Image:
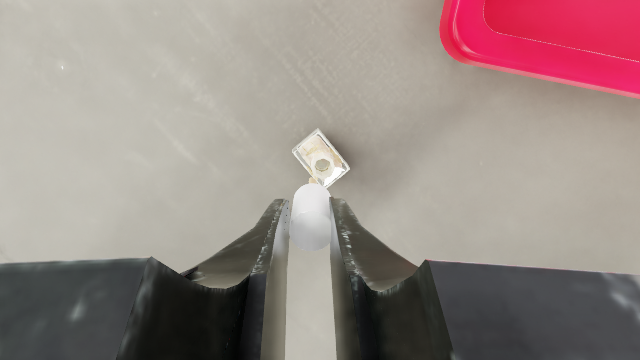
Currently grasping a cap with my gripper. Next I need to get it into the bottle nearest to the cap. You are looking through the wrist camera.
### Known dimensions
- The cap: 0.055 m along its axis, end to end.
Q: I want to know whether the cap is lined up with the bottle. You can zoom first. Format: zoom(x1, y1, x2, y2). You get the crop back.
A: zoom(260, 130, 360, 230)
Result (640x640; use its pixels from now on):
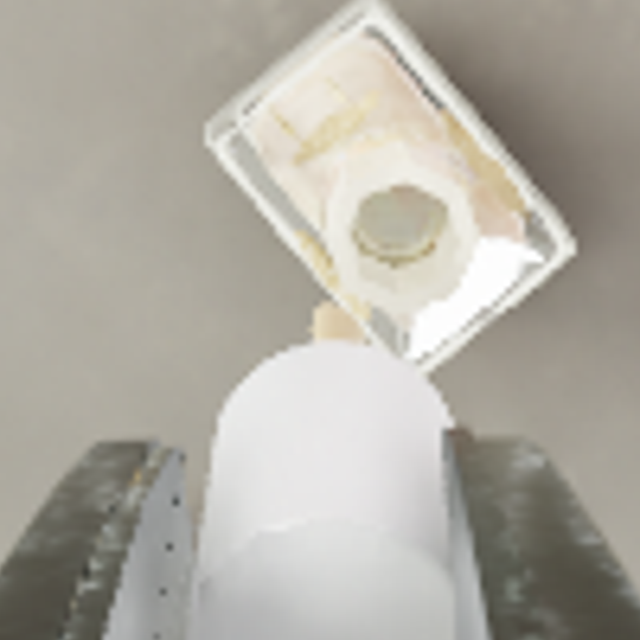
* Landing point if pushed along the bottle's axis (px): (340, 317)
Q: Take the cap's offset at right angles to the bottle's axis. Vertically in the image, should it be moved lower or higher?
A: Higher
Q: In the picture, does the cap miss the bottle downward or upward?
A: It misses downward in the picture.
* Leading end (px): (340, 319)
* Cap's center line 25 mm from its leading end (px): (336, 443)
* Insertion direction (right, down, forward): [-0.02, -0.16, 0.99]
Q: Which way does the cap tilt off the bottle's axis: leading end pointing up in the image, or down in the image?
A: Up
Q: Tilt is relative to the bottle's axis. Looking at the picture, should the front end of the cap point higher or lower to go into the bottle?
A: lower
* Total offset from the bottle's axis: 7.3 mm
